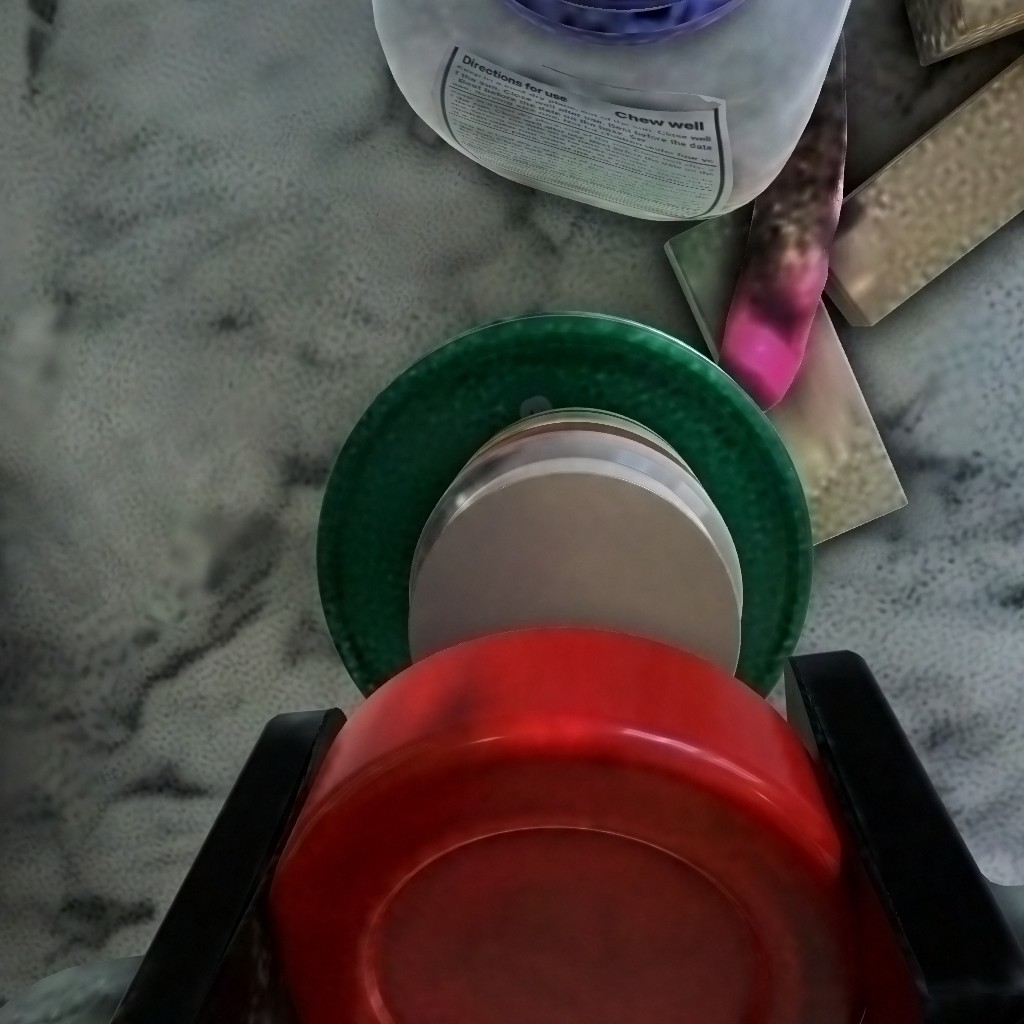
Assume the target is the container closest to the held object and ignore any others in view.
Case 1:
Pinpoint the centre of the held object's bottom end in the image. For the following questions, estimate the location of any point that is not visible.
[566, 849]

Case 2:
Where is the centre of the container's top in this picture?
[572, 636]

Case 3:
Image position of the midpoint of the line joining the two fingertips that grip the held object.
[568, 750]

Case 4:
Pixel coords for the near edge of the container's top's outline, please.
[578, 469]

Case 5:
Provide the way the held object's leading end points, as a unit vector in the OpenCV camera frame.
[0.07, -0.40, 0.91]

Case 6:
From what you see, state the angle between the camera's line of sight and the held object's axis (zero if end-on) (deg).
43

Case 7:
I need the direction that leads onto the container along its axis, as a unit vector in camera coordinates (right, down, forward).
[0.08, -0.19, 0.98]

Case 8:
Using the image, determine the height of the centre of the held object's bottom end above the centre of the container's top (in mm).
33.8

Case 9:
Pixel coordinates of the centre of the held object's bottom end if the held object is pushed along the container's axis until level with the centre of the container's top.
[571, 695]

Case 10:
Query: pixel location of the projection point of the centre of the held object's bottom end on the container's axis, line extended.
[568, 768]

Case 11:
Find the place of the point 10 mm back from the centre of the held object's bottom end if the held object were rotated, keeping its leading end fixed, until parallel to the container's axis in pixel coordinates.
[564, 923]

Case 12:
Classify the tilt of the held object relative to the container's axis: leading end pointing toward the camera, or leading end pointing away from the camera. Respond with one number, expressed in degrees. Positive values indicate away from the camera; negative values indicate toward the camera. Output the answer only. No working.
-12

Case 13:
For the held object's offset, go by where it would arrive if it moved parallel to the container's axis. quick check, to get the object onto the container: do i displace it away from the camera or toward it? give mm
toward the camera, 7.4 mm
